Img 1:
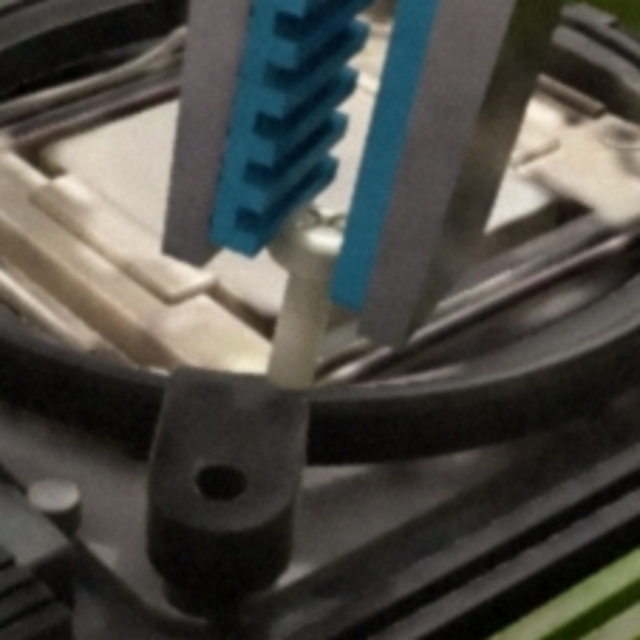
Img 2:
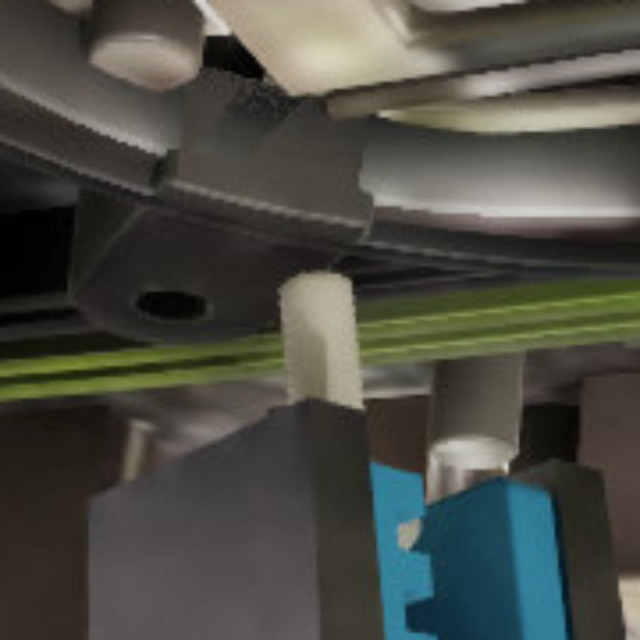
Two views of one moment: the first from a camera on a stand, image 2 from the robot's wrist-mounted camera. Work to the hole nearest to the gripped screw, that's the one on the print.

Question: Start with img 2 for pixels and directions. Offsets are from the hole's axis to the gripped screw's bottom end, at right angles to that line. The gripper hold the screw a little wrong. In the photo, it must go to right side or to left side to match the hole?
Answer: Left side
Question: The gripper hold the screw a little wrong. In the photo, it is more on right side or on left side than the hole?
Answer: Right side
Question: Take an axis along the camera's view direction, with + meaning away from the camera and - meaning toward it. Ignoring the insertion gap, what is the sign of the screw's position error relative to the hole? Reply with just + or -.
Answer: -
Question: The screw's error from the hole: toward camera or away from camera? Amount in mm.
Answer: Toward camera, 9 mm.
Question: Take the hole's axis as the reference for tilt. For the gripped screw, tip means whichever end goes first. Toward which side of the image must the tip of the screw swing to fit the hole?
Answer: Right
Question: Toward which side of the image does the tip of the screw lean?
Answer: Left
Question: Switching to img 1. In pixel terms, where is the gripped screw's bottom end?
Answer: (288, 380)
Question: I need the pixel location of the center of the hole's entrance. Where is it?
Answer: (221, 480)
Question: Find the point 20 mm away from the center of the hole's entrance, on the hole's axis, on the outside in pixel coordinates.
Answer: (228, 268)
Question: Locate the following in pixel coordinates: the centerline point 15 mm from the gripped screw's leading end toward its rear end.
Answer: (325, 224)
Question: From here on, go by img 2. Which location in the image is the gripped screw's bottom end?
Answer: (314, 281)
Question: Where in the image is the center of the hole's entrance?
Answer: (171, 307)
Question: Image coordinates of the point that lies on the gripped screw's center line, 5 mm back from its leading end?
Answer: (323, 368)
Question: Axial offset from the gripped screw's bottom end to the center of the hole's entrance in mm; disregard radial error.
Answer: 2 mm
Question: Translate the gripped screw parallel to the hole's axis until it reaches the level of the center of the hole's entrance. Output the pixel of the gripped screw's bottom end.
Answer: (317, 249)
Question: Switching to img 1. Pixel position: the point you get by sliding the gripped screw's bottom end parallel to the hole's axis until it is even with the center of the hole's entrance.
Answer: (287, 398)
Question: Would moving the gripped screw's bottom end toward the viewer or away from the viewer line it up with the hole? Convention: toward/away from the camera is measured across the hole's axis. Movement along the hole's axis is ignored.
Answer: Toward
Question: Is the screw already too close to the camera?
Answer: No
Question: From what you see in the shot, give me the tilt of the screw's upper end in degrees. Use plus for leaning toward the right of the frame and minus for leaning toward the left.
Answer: 8.4°
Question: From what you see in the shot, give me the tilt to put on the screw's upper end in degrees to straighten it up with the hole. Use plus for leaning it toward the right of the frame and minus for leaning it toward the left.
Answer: -8.4°
